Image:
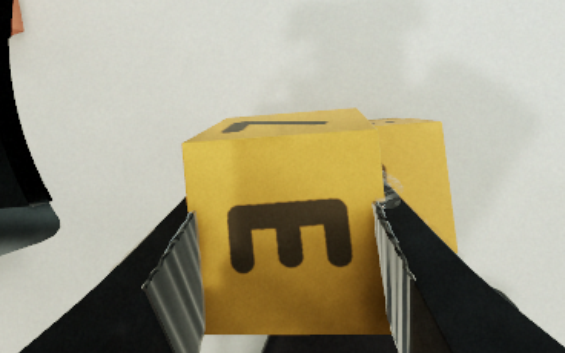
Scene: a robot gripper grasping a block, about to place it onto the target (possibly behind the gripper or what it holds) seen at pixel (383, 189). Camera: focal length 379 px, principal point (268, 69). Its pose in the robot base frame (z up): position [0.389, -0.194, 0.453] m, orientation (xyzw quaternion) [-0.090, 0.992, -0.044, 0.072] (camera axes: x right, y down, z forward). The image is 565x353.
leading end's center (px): (296, 178)
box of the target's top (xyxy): [314, 120, 459, 257]
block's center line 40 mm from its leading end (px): (288, 220)
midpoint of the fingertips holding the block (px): (288, 188)
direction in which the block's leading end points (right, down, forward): [0.13, 0.00, 0.99]

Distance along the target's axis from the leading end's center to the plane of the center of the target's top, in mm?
Can't tell exactly when looking along the axis: roughly 4 to 21 mm. A look from the side would settle it.
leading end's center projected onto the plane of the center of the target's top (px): (298, 173)

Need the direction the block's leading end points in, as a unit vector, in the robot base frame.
[0.03, -0.10, -0.99]

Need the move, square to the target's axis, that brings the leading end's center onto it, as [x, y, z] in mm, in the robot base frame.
[-33.8, -1.0, 0.0]

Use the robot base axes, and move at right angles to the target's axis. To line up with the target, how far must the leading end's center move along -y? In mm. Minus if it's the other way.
1.0

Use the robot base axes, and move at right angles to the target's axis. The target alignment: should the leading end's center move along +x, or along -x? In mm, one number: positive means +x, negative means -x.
-33.8

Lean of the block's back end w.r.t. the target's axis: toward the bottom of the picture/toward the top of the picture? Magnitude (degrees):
down, 6°

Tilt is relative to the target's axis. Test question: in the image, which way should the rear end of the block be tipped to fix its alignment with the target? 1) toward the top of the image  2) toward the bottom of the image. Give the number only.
1

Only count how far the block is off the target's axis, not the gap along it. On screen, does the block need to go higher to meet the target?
No
